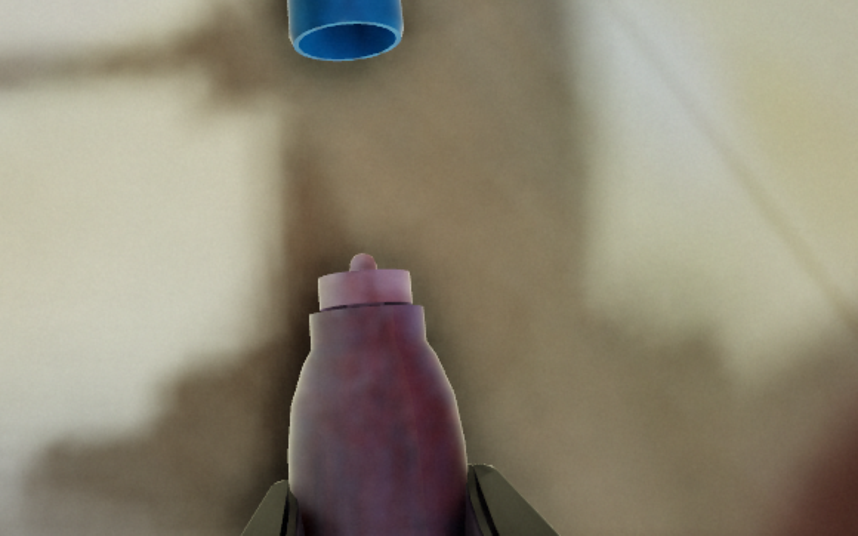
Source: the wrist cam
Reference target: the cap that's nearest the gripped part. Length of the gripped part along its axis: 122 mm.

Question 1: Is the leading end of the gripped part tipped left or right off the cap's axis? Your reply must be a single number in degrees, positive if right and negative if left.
0

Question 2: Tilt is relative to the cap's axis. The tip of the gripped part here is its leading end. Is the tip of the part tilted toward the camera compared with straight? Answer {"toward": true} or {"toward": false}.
{"toward": false}

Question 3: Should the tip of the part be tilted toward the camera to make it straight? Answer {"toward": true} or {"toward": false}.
{"toward": true}

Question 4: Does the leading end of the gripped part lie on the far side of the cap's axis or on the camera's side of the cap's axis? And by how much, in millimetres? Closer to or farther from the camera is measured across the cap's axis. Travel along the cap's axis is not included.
Far side, 1.7 mm

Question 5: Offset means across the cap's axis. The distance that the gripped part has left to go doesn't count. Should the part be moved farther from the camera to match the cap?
No
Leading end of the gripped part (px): (362, 253)
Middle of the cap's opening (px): (347, 42)
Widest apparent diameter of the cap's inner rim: 97 px
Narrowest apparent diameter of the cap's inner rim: 34 px
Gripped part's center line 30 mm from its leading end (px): (379, 484)
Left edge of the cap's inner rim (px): (298, 46)
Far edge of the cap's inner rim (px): (348, 58)
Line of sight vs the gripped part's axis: 81 deg
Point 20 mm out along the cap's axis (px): (358, 179)
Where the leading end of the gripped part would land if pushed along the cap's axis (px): (345, 46)
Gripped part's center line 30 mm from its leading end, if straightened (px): (380, 479)
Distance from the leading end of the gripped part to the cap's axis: 1.7 mm
